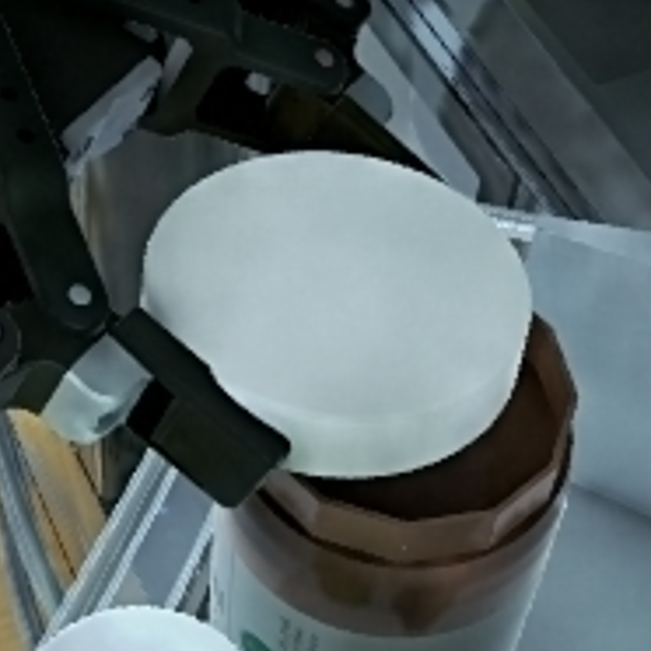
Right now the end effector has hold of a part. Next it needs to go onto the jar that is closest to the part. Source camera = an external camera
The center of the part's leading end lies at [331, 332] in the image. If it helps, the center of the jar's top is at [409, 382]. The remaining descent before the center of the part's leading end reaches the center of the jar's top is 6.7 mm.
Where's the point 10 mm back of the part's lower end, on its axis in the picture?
[337, 296]
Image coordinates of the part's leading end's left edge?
[143, 299]
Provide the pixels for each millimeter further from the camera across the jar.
4.0
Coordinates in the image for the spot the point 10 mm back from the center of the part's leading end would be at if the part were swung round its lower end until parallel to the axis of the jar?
[335, 300]
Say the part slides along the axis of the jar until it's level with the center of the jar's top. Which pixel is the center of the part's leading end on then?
[328, 353]
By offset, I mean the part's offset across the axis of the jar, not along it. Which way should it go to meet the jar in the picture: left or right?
Right
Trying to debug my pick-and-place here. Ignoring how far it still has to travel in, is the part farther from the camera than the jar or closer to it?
Farther
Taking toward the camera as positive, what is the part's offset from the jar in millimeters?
-3.9 mm
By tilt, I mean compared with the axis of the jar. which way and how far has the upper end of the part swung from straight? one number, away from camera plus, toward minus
+7°
